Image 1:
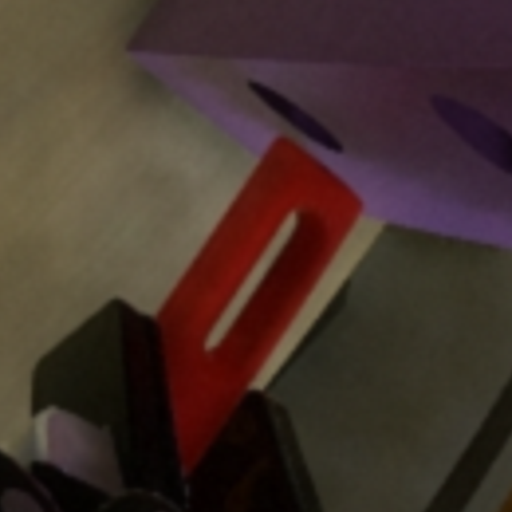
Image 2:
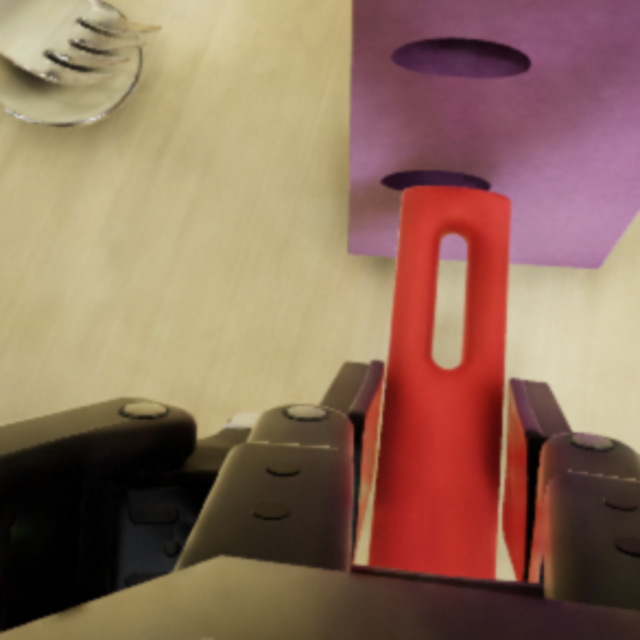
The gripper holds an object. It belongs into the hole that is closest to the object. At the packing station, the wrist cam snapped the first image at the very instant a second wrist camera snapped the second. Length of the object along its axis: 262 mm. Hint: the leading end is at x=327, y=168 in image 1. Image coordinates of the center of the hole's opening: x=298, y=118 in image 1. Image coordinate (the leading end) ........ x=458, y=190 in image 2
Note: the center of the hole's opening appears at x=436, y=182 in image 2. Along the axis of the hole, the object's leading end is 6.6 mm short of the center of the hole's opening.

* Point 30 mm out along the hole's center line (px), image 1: x=211, y=268
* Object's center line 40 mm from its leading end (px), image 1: x=190, y=371
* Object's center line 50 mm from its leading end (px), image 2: x=437, y=450
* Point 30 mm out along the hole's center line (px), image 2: x=433, y=318
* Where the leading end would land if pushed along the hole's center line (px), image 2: x=458, y=161
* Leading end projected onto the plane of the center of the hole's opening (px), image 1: x=346, y=134

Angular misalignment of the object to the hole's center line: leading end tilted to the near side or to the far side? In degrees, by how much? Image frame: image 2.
Near side, 2°

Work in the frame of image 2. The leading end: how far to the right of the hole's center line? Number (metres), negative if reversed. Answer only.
0.004

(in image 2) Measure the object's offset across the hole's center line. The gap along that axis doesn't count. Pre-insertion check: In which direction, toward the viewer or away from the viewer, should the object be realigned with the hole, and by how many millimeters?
Away from the viewer, 9 mm

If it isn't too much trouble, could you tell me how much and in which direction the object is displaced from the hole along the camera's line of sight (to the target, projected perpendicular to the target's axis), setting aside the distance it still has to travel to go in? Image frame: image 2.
9 mm toward the camera

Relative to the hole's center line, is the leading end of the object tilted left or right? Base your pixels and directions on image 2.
Right

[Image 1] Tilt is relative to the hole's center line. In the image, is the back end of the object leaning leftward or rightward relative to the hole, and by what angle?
Leftward, 4°

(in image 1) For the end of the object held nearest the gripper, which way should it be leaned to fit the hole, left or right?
right

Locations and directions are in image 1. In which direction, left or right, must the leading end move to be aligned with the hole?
Left

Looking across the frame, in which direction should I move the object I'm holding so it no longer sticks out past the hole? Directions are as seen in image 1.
To the left.

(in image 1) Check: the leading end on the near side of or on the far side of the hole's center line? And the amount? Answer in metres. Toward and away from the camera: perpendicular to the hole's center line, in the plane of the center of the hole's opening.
Near side, 0.005 m

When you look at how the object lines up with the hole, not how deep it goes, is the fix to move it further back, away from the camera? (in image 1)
Yes
